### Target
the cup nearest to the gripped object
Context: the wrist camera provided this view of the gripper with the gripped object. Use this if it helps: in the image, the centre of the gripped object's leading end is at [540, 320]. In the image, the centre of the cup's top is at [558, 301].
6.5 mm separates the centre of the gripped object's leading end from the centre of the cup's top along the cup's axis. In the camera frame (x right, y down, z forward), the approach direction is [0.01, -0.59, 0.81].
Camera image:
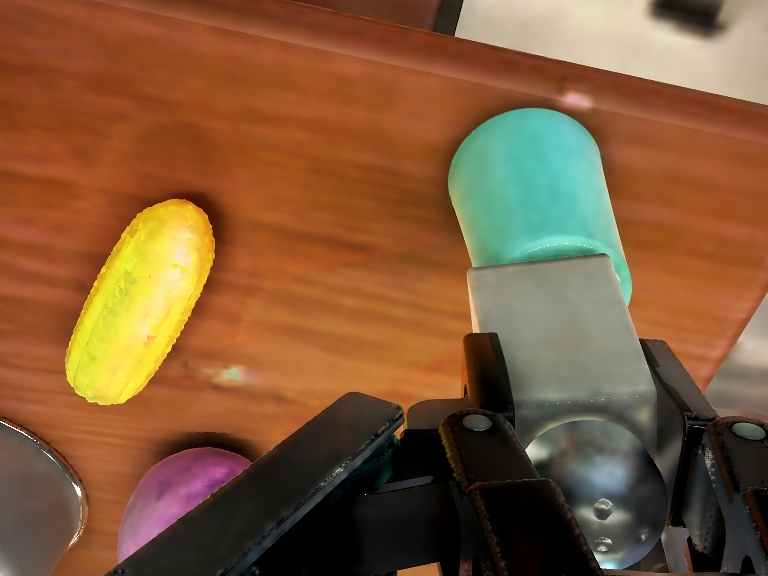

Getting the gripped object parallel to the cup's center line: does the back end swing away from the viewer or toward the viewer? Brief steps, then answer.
Leading end at [540, 320]
50 mm back along its center line: [573, 438]
If it were straight, that would be at [578, 475]
The difference has a component of 33.6 px toward the viewer
At about 3.35 px/mm, that's 33.6 / 3.35 = 10.0 mm
Its back end leans asin(10.0 / 50) = 12° that way, so its leading end points away from the viewer
So: away
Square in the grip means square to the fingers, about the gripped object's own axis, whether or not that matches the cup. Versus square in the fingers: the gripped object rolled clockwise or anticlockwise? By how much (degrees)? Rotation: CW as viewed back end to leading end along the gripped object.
anticlockwise, 8°
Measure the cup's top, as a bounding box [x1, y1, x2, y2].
[486, 240, 631, 355]
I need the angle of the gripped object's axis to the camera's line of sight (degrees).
28°
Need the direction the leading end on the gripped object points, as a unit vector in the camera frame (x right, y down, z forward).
[0.06, -0.42, 0.90]
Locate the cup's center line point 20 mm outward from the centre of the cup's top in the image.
[572, 351]
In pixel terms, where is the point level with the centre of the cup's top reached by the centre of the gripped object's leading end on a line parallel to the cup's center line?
[537, 305]
